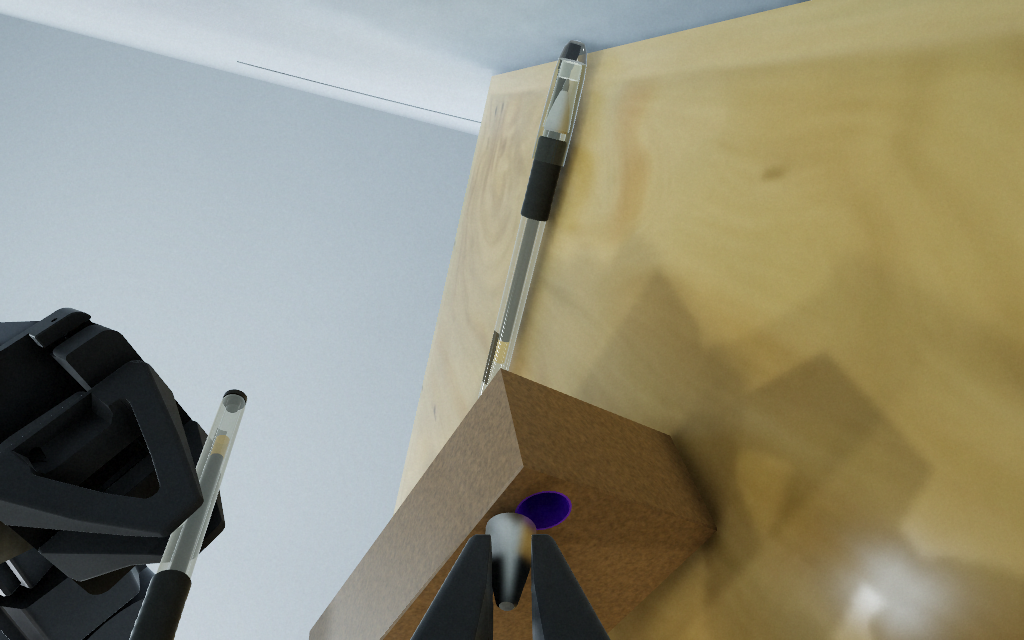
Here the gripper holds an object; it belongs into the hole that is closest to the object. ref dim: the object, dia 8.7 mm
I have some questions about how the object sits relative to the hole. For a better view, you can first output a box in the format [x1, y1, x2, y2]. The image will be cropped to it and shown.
[400, 420, 580, 600]
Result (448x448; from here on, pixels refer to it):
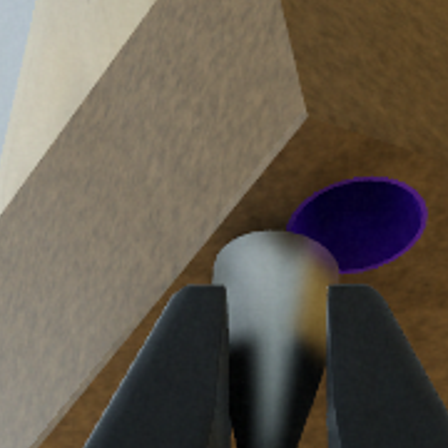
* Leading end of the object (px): (276,272)
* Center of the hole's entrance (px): (356,226)
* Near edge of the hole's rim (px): (348,182)
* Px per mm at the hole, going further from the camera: 9.2
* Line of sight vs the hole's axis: 52°
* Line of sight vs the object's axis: 51°
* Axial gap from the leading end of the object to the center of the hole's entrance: 1.7 mm
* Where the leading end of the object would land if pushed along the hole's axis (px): (272,252)
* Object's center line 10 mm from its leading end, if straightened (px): (300,399)
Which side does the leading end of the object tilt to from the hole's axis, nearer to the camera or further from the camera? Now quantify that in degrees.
Further, 3°
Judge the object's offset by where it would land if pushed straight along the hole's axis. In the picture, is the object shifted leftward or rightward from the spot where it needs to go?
It's shifted leftward.
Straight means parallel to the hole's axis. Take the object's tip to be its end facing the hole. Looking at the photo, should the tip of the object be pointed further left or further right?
It should be pointed further left.
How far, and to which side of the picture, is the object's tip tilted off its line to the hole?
11° to the right
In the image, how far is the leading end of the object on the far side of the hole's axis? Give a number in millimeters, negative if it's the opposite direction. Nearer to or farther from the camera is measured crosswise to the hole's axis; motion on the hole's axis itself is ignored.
0.7
